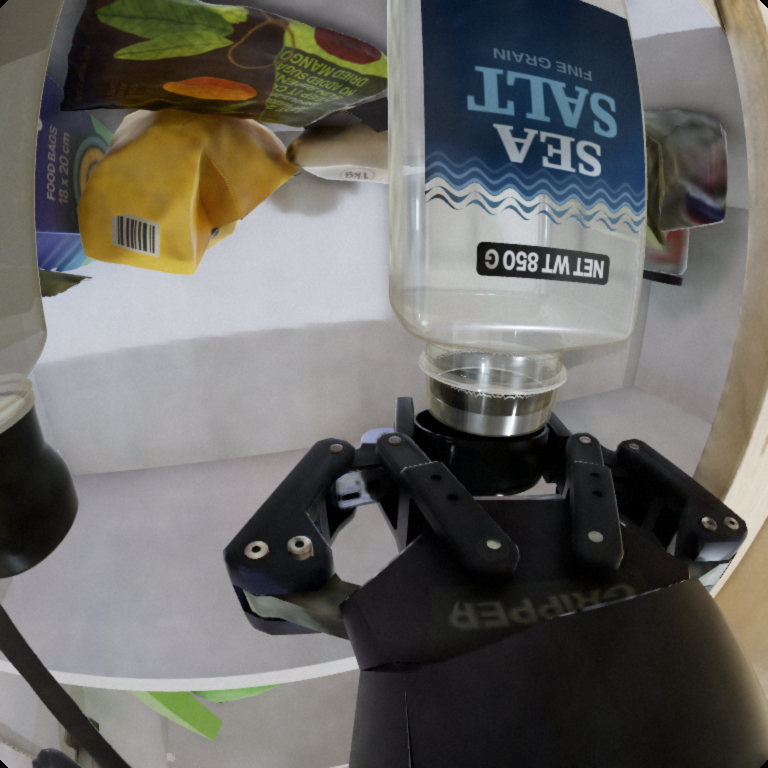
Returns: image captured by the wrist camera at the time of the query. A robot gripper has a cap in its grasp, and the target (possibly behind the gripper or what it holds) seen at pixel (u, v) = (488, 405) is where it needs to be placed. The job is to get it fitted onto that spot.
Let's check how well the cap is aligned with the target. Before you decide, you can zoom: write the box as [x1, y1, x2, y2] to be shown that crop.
[330, 320, 610, 600]
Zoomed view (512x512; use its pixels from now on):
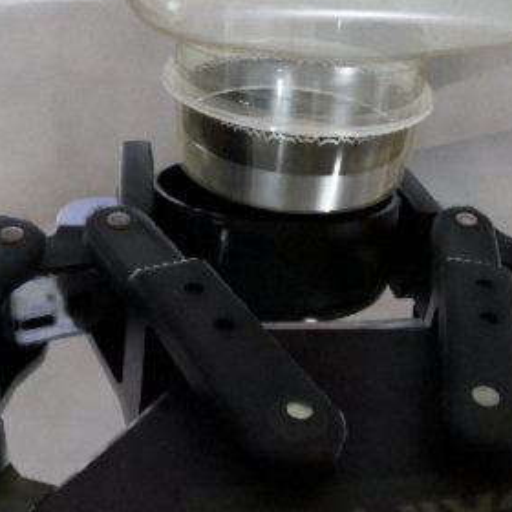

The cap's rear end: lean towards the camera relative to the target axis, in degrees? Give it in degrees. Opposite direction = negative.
10.9

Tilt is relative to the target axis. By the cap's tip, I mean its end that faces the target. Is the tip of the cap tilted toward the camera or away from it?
away

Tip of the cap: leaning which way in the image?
Left

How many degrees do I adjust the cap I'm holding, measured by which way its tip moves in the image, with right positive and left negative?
2.0°

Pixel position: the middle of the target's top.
(290, 157)

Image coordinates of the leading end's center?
(275, 183)

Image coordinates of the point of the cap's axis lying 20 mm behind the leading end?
(267, 268)

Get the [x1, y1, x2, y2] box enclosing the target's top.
[176, 114, 401, 214]

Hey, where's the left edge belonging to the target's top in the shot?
(177, 144)

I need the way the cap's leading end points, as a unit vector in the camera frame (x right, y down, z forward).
[0.02, -0.98, -0.19]

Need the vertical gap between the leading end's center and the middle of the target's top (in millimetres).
6.7 mm

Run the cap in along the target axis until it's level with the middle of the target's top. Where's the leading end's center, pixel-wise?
(278, 155)

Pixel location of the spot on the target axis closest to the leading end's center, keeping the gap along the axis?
(286, 185)
